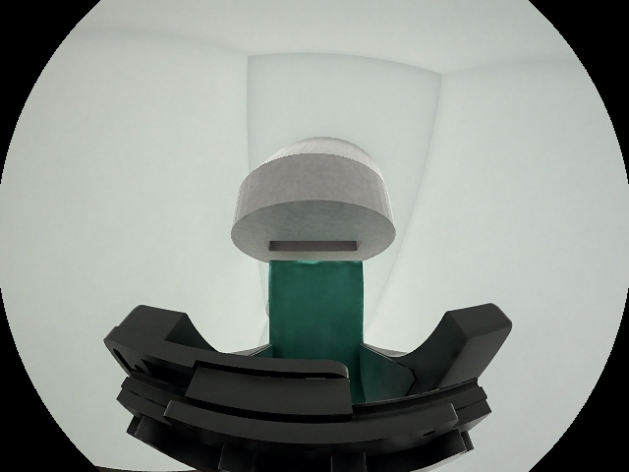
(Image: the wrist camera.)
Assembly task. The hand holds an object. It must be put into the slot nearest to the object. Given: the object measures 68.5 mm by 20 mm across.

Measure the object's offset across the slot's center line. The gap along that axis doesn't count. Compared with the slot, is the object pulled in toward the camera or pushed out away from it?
Pushed out
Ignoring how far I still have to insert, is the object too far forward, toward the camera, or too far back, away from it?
It's too far back.
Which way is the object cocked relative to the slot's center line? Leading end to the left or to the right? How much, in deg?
Right, 1°
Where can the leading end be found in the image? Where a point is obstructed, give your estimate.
(315, 264)
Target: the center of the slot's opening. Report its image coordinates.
(313, 246)
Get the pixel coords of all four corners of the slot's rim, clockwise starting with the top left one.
(264, 240), (362, 240), (356, 251), (268, 251)
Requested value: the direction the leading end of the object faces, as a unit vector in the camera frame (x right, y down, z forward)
[0.00, -0.92, 0.40]
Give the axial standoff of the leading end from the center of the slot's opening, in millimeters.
10.5 mm
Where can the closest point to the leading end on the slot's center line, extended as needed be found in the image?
(313, 259)
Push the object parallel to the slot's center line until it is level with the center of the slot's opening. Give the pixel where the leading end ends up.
(315, 251)
